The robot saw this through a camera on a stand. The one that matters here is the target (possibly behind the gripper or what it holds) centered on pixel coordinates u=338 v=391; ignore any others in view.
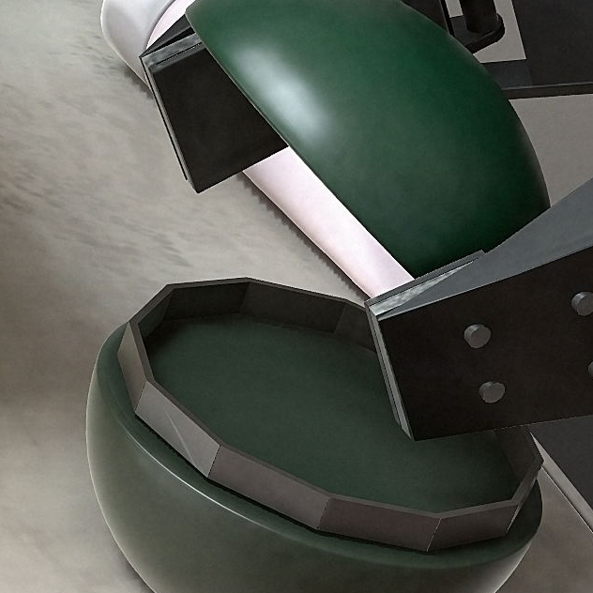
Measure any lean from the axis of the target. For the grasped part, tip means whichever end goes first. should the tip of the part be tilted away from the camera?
yes

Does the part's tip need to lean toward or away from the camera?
It needs to lean away from the camera.

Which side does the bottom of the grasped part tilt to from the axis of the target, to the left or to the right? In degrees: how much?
Left, 25.5°

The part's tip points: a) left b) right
a

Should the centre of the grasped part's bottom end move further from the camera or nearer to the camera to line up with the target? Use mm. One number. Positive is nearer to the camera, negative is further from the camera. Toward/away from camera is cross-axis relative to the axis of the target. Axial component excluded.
18

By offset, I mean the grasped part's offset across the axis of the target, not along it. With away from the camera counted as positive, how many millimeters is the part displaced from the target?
18 mm

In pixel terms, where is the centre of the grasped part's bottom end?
[345, 186]

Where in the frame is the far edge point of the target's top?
[369, 307]

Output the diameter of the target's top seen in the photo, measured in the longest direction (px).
433 px

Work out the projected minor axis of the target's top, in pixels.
187 px

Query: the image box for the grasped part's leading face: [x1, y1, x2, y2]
[181, 12, 504, 361]

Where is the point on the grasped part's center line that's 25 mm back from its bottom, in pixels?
[459, 79]

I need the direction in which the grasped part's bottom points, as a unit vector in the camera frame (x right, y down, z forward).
[-0.73, 0.67, 0.14]

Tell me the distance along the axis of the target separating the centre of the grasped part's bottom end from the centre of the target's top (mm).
26 mm

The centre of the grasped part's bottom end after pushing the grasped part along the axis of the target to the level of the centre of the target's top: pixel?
[292, 322]

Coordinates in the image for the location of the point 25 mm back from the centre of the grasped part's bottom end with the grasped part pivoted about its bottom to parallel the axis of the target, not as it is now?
[398, 48]
